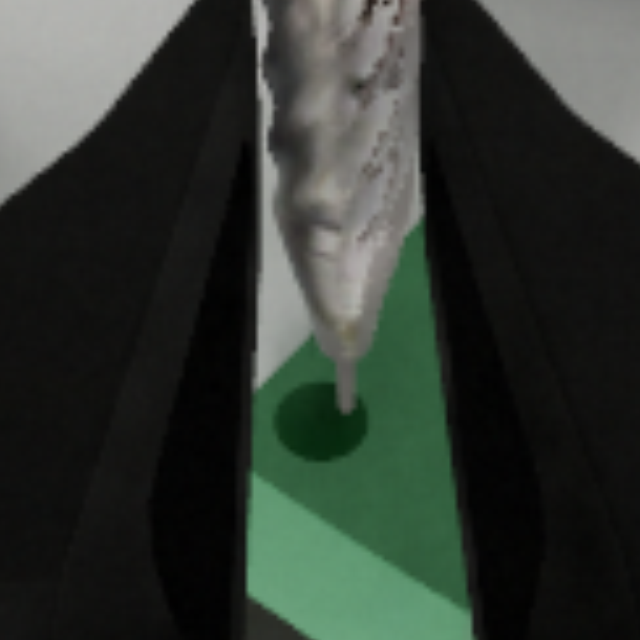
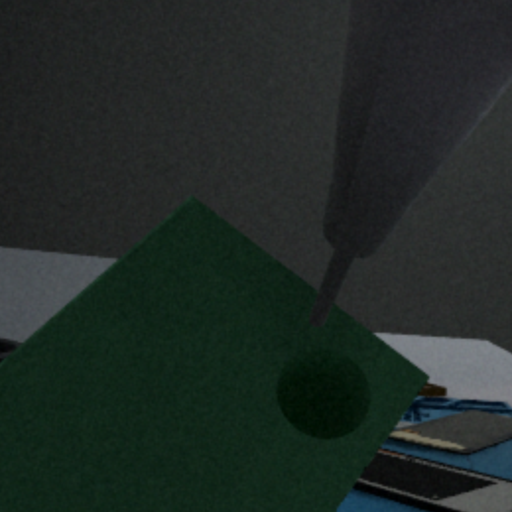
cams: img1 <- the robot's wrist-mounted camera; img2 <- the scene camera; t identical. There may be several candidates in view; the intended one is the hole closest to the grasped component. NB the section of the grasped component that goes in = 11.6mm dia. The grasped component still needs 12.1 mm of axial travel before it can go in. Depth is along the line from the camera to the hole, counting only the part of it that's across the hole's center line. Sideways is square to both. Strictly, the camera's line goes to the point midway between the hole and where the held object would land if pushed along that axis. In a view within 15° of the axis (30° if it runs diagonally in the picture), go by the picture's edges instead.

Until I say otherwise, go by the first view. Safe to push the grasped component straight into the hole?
No. Tilt the grasped component's back end 4 degrees further from the camera, pivoting on its leading end. Shift the grasped component 3 mm to the left and 5 mm further from the camera. Then slide it straight in.
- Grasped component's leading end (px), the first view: (346, 405)
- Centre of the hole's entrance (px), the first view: (321, 420)
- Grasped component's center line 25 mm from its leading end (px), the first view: (343, 307)
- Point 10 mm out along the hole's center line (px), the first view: (318, 383)
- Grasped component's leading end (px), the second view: (316, 320)
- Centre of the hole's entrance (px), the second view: (324, 393)
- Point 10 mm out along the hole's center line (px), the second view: (343, 363)
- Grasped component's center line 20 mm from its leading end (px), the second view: (359, 217)
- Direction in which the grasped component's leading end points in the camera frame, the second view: [-0.32, 0.45, 0.83]
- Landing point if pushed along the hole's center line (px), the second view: (296, 360)
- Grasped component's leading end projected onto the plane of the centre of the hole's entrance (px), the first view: (348, 449)
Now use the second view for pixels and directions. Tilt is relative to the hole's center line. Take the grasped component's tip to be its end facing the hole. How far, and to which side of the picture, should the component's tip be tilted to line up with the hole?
2° to the left
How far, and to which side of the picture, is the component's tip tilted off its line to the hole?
2° to the right
